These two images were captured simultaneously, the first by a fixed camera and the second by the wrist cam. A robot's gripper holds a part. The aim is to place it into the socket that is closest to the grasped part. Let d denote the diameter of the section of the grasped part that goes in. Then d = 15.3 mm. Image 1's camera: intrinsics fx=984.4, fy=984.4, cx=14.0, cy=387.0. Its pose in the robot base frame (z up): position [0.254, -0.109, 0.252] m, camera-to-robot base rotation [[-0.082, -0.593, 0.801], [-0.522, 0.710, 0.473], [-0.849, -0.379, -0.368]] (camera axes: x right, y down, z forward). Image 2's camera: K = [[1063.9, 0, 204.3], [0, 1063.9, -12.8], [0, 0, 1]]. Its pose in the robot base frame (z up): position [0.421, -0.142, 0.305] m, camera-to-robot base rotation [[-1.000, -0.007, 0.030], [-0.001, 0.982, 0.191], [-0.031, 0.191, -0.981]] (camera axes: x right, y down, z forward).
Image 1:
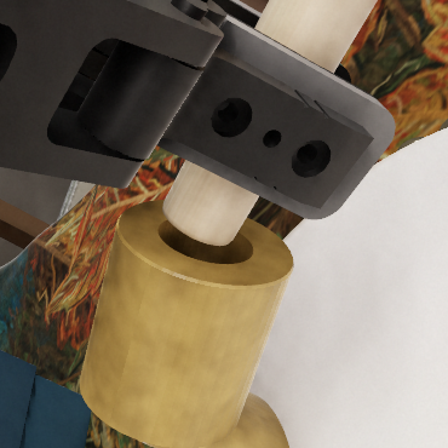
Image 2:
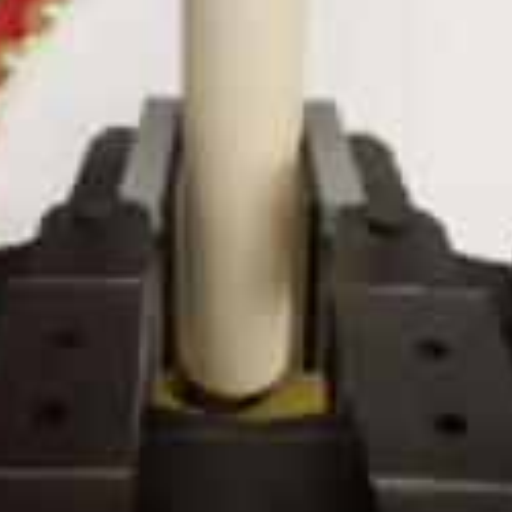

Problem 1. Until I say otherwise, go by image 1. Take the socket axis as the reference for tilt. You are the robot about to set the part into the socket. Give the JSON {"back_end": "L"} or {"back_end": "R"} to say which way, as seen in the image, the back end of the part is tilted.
{"back_end": "R"}
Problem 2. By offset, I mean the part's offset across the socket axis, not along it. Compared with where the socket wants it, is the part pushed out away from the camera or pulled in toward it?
Pulled in
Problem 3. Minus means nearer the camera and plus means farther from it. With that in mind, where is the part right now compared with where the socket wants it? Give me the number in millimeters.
-3.1 mm
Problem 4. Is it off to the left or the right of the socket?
left
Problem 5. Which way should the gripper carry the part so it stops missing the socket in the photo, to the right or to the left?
It should carry it to the right.
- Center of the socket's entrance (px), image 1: (205, 239)
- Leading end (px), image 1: (194, 226)
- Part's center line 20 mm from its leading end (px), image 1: (247, 133)
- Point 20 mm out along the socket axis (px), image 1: (234, 143)
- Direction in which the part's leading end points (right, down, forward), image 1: [-0.37, 0.75, 0.54]
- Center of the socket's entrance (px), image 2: (220, 357)
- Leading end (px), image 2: (233, 363)
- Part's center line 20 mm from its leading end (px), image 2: (237, 244)
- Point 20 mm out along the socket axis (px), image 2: (220, 264)
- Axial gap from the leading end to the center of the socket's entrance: 3.5 mm
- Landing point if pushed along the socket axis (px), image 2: (233, 378)
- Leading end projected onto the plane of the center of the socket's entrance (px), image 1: (190, 242)
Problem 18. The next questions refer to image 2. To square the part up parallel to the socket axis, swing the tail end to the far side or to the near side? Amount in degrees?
13 degrees to the near side
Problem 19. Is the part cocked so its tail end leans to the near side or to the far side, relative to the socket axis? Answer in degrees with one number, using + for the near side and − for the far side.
-13
